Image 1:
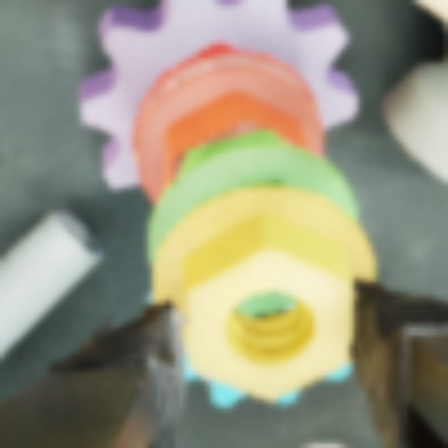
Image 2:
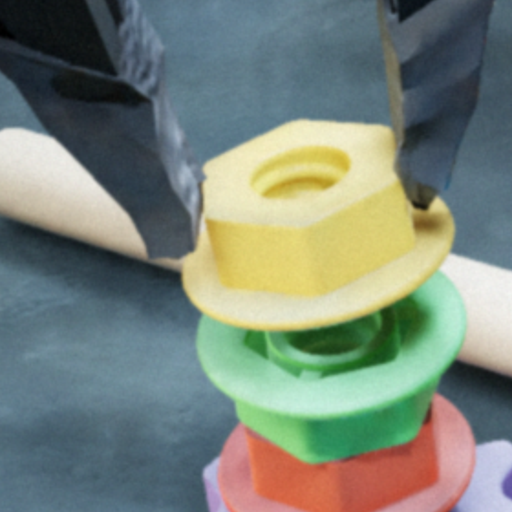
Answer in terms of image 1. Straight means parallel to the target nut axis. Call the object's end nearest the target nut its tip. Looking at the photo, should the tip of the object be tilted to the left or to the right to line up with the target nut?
To the left.
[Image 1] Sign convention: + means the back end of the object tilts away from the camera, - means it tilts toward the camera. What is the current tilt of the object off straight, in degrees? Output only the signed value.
-8
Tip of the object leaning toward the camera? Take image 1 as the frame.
No
